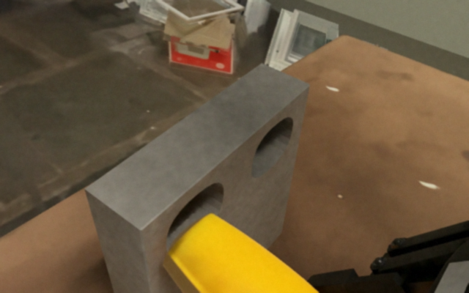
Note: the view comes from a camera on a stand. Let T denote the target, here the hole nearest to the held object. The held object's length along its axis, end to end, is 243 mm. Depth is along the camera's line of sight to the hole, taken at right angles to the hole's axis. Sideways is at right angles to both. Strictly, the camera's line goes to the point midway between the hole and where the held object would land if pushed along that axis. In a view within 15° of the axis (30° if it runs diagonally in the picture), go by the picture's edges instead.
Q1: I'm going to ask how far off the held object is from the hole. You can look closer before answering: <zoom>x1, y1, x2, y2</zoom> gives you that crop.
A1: <zoom>90, 103, 280, 293</zoom>
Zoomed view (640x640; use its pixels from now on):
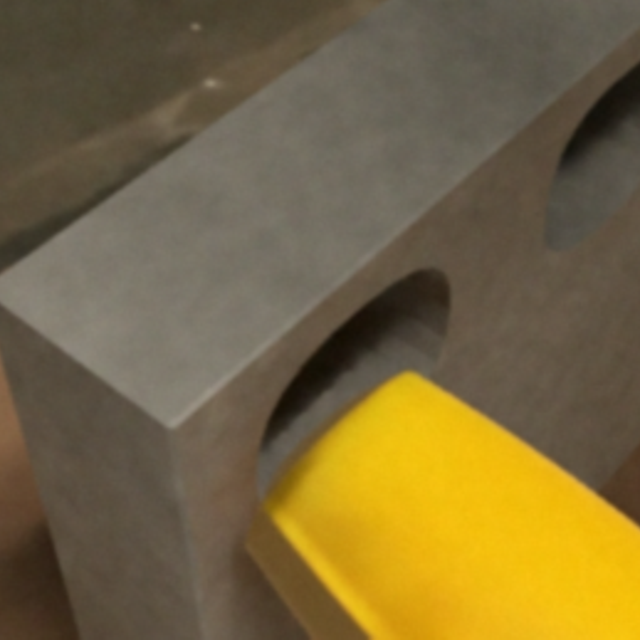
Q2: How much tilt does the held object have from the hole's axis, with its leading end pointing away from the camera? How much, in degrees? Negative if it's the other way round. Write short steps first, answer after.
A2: If it were straight, the held object would be seen about 65° from end-on
It's seen about 76° from end-on
Its tail end leans 76 - 65 = 11° further from the camera, so its leading end points nearer to the camera
=> -11
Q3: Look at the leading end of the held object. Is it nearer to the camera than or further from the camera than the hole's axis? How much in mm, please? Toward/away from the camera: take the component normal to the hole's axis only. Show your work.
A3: Leading end at (312, 441), hole at (359, 390)
Gap along the axis ≈ 2.6 mm
Pushed straight in, it lands at (294, 428)
Its miss has a component of 31.8 px nearer to the camera
Scale that way ≈ 3.89 px/mm
Offset = 31.8 / 3.89 = 8.2 mm
=> nearer, 8.2 mm
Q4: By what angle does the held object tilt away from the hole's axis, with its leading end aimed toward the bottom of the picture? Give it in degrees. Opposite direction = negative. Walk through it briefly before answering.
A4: Leading end at (312, 441)
20 mm back along its center line: (453, 572)
If it were straight, that would be at (462, 547)
The difference has a component of 26.4 px toward the bottom of the picture
At about 10.27 px/mm, that's 26.4 / 10.27 = 2.6 mm
Its tail end leans asin(2.6 / 20) = 7° that way, so its leading end points toward the top of the picture
=> -7
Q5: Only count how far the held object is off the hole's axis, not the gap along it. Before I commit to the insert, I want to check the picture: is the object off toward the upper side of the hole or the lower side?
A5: It's off toward the lower side in the picture.
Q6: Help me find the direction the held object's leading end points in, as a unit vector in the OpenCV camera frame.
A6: [-0.75, -0.61, 0.28]
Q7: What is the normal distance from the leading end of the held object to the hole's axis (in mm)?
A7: 11.0 mm
